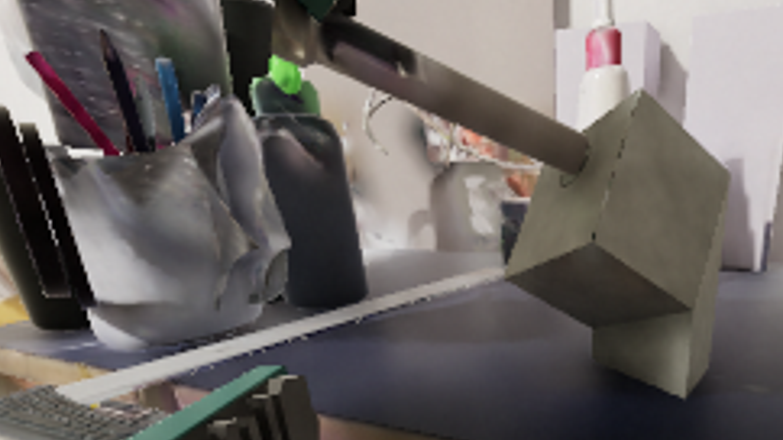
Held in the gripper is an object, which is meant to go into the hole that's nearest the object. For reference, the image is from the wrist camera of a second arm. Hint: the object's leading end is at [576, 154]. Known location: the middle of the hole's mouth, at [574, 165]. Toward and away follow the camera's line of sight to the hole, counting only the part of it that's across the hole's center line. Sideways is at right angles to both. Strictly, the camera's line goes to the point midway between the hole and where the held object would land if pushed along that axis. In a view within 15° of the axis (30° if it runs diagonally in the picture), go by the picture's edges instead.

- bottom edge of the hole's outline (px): [562, 184]
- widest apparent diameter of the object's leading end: 44 px
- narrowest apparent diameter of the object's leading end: 16 px
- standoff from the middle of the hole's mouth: 4.4 mm
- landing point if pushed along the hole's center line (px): [585, 161]
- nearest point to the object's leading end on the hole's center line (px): [566, 159]
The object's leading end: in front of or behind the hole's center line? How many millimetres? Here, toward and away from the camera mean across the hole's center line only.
Can't tell exactly from this view: somewhere between 19.0 mm in front and 3.0 mm in front. A closer look or another angle would help.
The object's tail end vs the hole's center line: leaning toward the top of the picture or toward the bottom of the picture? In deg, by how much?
11 degrees down
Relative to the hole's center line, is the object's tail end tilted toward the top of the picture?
no
